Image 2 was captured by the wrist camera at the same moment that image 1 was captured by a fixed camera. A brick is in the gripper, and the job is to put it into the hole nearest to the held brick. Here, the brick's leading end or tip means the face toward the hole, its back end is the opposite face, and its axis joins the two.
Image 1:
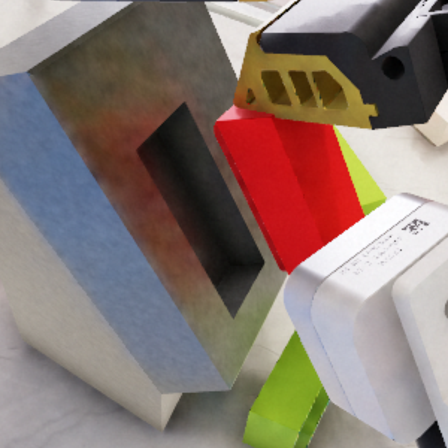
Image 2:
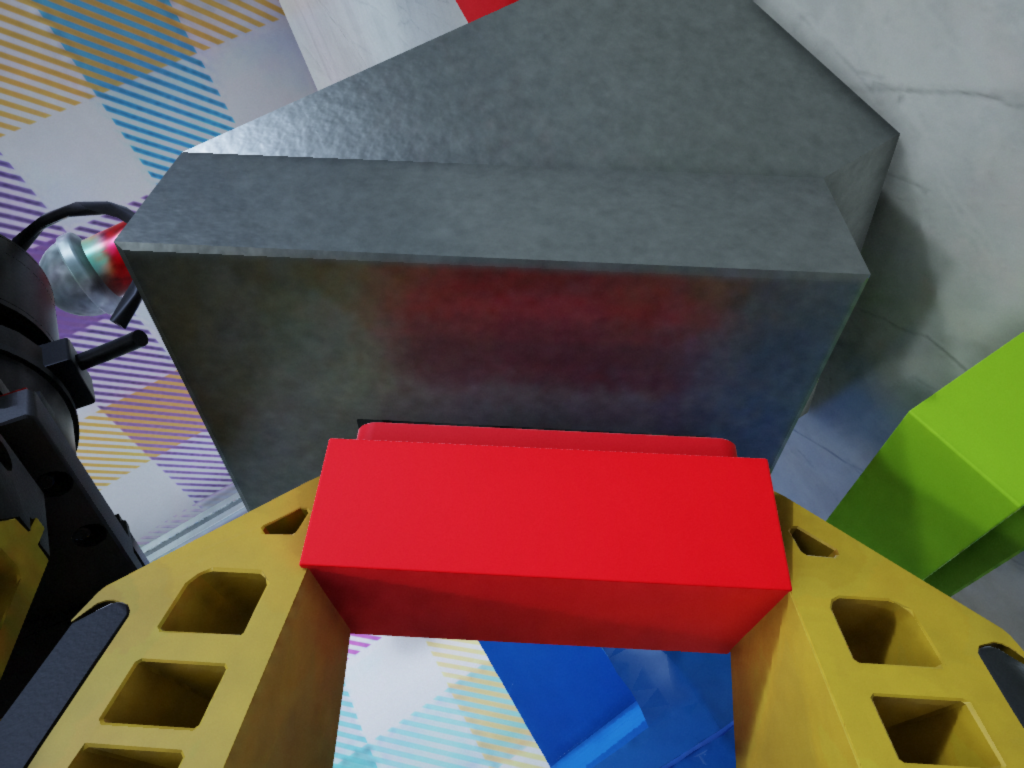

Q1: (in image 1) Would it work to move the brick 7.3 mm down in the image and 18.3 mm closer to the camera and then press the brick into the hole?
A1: Not yet. Swing the brick's back end 4° up in the image and 6° farther from the camera, pivoting on its leading end. Then make that move, and slide it straight in.
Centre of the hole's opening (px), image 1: (210, 214)
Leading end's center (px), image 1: (266, 185)
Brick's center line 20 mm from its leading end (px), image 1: (317, 183)
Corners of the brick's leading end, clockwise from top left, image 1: (209, 126), (250, 89), (311, 232), (281, 275)
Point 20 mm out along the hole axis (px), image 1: (265, 208)
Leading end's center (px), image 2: (543, 470)
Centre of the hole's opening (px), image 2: (527, 478)
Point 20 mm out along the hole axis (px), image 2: (523, 569)
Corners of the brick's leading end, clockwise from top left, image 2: (355, 419), (740, 437), (700, 513), (381, 497)
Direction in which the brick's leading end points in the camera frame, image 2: [0.05, -0.81, 0.58]
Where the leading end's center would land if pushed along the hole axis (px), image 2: (544, 415)
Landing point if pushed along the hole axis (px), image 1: (235, 189)
